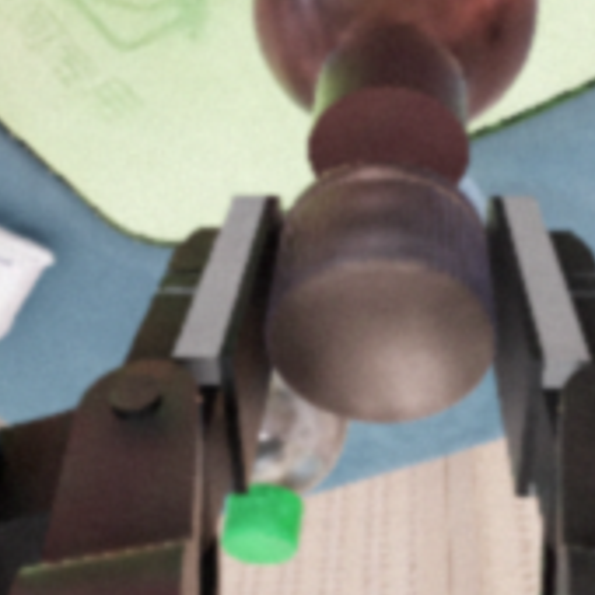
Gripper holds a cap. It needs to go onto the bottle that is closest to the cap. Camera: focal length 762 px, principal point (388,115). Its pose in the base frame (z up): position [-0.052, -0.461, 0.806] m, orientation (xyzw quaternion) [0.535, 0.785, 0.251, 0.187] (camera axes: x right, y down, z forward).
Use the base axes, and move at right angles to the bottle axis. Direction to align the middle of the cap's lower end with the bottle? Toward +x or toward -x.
-x
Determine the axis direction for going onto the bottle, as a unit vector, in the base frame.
[0.00, 0.00, -1.00]
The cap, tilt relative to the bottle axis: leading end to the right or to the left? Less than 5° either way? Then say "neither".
neither
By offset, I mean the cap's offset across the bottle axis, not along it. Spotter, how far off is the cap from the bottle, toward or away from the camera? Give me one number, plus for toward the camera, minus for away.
-7.0 mm
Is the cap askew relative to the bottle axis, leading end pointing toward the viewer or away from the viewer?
Away
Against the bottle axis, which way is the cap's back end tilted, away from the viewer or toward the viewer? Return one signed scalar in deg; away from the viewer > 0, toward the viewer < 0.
-6.8
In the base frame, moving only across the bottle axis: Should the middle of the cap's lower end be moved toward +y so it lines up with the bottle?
No
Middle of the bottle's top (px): (388,155)
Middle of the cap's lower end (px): (383,243)
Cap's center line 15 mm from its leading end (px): (382,309)
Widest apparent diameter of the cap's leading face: 204 px
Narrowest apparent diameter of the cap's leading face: 160 px
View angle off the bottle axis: 39.4°
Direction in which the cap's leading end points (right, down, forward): [0.01, -0.49, 0.87]
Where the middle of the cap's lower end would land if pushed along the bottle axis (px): (385,185)
